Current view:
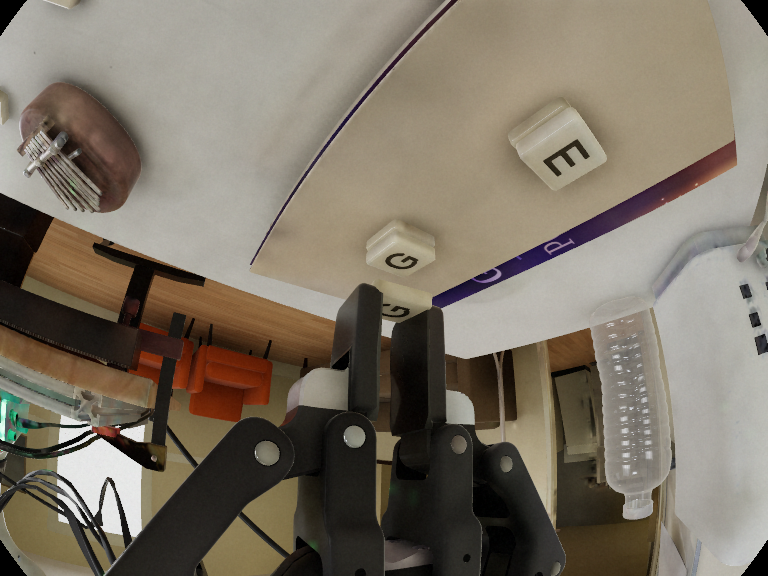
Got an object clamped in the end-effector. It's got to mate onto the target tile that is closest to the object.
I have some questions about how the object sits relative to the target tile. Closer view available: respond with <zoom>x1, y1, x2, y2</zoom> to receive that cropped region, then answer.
<zoom>320, 180, 480, 340</zoom>
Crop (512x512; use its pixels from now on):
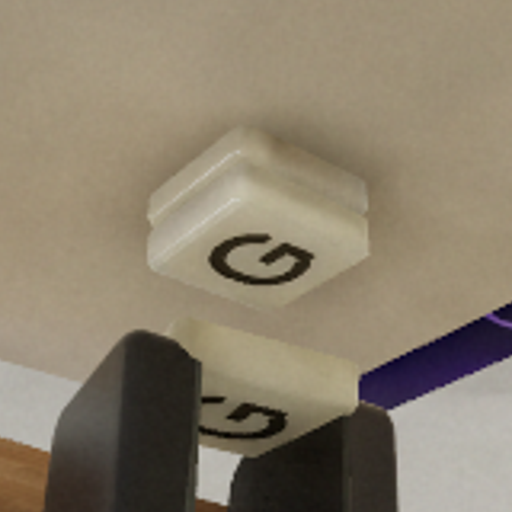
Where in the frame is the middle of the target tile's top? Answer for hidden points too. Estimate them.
[257, 263]
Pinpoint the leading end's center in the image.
[236, 374]
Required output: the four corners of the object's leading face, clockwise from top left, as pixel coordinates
[179, 312], [365, 363], [282, 424], [119, 384]
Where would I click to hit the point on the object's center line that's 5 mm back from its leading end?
[231, 420]
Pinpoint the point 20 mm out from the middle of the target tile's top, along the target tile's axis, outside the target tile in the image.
[258, 426]
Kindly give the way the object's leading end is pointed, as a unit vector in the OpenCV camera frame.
[0.11, -0.89, 0.43]
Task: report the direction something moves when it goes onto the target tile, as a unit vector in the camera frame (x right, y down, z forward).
[0.02, -0.90, 0.44]
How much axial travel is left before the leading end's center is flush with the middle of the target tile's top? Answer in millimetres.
17.0 mm
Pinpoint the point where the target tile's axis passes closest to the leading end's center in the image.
[258, 400]
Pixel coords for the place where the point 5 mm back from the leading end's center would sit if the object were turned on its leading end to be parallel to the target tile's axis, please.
[235, 420]
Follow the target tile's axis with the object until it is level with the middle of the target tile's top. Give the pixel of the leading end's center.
[237, 232]
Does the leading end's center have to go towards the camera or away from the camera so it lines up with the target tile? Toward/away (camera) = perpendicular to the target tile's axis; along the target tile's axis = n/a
Away
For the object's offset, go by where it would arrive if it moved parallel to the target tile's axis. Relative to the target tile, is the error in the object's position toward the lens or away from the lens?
Toward the lens
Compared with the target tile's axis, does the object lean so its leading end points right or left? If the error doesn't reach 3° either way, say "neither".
Right
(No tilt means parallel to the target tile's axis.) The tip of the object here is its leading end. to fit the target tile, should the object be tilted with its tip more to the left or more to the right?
left
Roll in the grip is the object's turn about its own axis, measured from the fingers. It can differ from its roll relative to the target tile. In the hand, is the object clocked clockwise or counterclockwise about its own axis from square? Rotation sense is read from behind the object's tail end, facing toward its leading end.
Counterclockwise
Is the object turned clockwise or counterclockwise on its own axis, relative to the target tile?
Counterclockwise
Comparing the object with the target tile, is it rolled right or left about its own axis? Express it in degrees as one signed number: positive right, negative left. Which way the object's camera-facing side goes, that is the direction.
-15.0
